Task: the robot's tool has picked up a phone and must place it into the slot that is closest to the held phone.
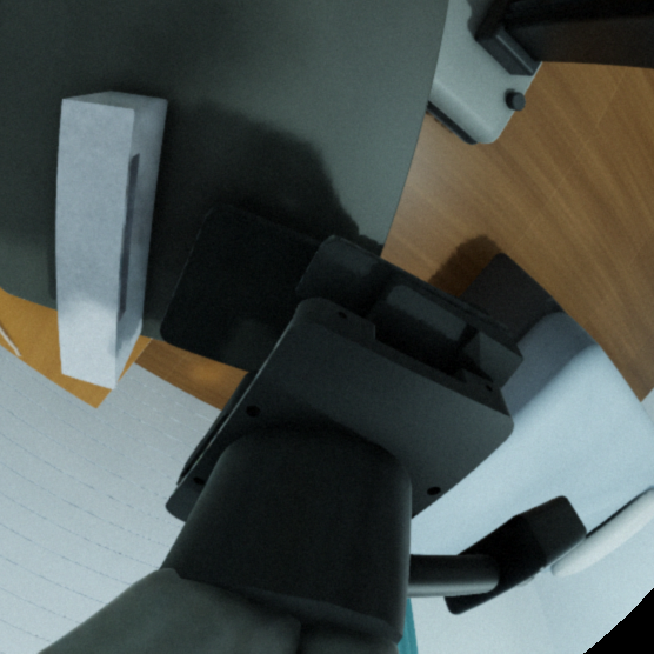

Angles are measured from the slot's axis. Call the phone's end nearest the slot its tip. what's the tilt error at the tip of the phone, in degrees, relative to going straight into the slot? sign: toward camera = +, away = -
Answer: +8°

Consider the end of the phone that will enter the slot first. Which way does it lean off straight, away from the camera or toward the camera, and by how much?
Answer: Toward the camera, 8°

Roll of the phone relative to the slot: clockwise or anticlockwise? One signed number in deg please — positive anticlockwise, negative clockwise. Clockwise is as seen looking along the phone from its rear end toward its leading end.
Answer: 0

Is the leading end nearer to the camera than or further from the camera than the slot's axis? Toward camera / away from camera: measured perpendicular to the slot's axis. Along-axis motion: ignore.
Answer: further

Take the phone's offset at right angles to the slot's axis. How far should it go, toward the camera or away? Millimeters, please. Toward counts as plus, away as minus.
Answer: +14 mm

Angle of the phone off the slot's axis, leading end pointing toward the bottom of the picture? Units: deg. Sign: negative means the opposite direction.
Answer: -9

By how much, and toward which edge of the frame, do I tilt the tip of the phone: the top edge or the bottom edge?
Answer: 9° toward the bottom edge

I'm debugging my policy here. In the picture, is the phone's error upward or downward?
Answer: Downward

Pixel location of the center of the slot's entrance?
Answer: (127, 243)

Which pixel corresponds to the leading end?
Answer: (181, 274)

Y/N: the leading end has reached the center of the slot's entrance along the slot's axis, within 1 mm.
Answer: no

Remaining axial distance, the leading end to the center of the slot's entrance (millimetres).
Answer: 23 mm

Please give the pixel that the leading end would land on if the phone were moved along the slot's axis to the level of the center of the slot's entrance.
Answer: (131, 262)

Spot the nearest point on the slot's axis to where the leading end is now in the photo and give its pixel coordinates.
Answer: (181, 255)
